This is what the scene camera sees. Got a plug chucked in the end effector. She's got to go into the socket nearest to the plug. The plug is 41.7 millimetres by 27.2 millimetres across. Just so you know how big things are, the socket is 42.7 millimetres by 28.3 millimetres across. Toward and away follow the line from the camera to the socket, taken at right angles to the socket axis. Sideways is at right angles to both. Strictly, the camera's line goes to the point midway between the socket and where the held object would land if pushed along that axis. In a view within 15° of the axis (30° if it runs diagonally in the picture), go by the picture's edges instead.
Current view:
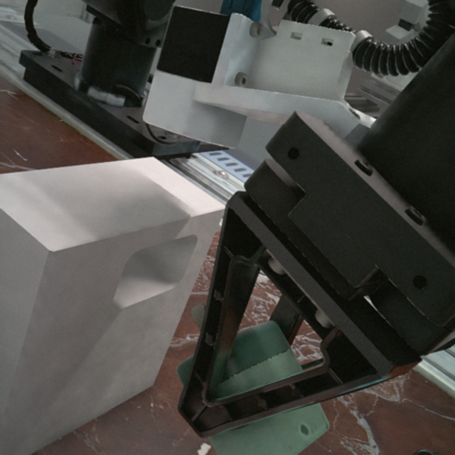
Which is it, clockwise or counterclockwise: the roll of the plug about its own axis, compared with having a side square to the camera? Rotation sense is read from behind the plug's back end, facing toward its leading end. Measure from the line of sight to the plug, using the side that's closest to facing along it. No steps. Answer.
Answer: counterclockwise
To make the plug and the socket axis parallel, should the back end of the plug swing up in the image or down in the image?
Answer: up
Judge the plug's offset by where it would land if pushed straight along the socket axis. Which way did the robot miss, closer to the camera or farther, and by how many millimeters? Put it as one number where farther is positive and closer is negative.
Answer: -1.9 mm
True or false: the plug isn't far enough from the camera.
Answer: True
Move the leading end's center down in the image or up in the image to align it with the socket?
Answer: down
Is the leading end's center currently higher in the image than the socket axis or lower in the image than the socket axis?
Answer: higher
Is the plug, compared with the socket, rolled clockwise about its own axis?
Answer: yes
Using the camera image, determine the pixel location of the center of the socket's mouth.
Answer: (156, 270)
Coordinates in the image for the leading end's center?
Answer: (206, 303)
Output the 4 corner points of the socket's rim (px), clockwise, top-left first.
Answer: (129, 252), (201, 231), (179, 286), (108, 313)
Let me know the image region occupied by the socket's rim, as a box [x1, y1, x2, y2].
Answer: [108, 231, 201, 313]
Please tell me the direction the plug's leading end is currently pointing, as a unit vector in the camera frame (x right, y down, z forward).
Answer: [-0.47, -0.84, 0.26]
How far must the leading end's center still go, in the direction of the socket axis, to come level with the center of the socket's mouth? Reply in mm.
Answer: 25.8 mm
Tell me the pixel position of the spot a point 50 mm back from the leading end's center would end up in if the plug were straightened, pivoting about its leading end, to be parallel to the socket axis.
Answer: (312, 387)
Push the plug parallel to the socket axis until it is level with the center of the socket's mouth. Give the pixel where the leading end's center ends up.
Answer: (158, 265)
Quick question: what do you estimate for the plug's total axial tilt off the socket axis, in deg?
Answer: 26 degrees
